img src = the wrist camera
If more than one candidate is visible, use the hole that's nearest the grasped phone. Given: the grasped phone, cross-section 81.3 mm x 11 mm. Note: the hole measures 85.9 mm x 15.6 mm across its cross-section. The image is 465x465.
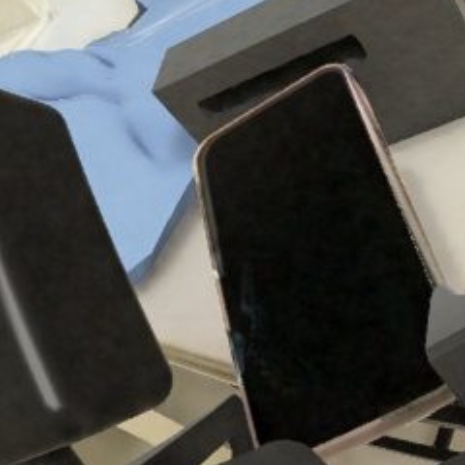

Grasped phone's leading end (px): (268, 106)
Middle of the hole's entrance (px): (278, 81)
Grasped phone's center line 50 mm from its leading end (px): (292, 190)
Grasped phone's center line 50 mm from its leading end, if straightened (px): (256, 193)
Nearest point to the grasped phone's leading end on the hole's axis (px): (275, 106)
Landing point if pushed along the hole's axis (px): (272, 82)
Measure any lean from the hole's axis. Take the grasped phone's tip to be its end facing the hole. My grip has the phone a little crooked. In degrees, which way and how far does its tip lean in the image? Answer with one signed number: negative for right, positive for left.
15°
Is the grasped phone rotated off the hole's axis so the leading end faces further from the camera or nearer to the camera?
Further
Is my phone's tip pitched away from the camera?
Yes.
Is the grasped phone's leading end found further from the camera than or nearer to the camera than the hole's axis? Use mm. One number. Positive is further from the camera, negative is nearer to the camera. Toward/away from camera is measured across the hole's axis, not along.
+0.9
